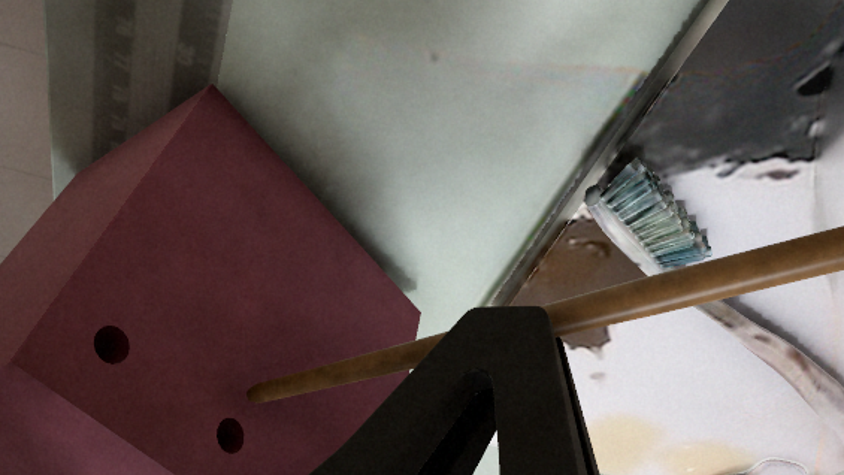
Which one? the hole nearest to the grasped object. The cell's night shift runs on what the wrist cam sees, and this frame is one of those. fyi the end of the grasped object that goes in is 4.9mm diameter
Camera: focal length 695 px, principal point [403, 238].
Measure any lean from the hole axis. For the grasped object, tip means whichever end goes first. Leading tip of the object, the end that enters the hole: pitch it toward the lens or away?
Away
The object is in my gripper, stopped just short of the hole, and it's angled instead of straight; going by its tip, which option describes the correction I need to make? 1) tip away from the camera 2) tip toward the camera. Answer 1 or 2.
1
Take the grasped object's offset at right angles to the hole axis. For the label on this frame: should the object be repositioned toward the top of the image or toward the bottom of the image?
Bottom
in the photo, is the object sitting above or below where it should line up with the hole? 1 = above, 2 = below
1
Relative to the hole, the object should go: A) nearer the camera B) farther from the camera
A
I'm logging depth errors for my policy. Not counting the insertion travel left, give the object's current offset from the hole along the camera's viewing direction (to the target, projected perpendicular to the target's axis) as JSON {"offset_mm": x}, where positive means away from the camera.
{"offset_mm": 6.1}
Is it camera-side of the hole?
No.
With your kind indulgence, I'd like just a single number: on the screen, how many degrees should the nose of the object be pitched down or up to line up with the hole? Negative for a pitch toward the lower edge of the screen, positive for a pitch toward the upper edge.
-3.3°
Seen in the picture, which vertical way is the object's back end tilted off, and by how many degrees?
Down, 3.3°
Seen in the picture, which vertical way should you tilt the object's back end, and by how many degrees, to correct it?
Up, 3.3°
